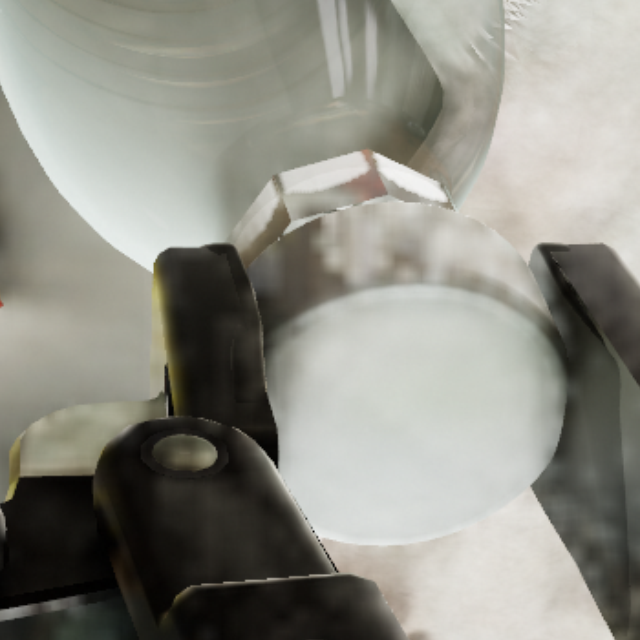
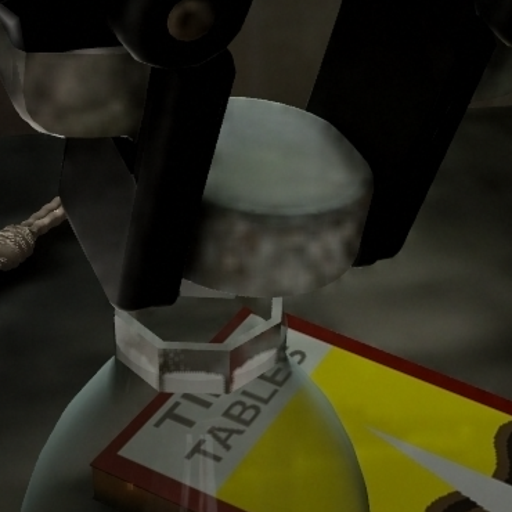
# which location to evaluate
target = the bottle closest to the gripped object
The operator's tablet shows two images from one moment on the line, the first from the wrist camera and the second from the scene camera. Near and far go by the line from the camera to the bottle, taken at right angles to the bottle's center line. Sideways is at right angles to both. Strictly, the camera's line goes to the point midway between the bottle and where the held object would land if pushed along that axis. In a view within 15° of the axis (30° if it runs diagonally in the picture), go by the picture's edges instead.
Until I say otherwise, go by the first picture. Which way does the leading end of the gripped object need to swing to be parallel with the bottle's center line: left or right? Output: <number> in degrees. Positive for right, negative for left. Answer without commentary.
-3

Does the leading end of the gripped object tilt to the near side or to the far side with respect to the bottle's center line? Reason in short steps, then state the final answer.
Leading end at [377, 341]
10 mm back along its center line: [397, 408]
If it were straight, that would be at [406, 413]
The difference has a component of 7.2 px to the near side
At about 8.6 px/mm, that's 7.2 / 8.6 = 0.8 mm
Its tail end leans asin(0.8 / 10) = 5° that way, so its leading end points to the far side
=> Far side

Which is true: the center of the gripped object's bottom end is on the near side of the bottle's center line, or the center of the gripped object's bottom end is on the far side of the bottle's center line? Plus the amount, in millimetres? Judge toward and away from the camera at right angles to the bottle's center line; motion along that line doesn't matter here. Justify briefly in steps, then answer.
The first picture: leading end at [377, 341], bottle at [358, 299]
The second picture: leading end at [248, 227], bottle at [202, 296]
Let g be the gap along the axis, d the offset away from the first picture's camera, and s the offset to the right in the first picture
s ≈ 0.2 mm
In the first picture it looks 4.2 mm out along the axis: 0.64 g + 0.77 d = 4.2
In the second picture it looks 5.8 mm across the axis (right is positive): -0.74 d - 0.67 s = 5.8
Solving: g = 16.2 mm, d = -8.0 mm
=> 8.0 mm to the near side
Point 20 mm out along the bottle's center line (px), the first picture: [409, 430]
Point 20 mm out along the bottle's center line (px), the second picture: [204, 178]
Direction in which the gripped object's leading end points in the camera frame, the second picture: [-0.26, 0.78, 0.57]
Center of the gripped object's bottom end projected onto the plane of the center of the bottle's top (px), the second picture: [244, 320]
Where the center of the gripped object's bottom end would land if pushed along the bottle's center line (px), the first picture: [337, 239]

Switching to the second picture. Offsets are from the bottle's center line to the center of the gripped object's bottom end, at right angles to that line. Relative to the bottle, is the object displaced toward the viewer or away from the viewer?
Toward the viewer

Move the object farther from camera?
Yes
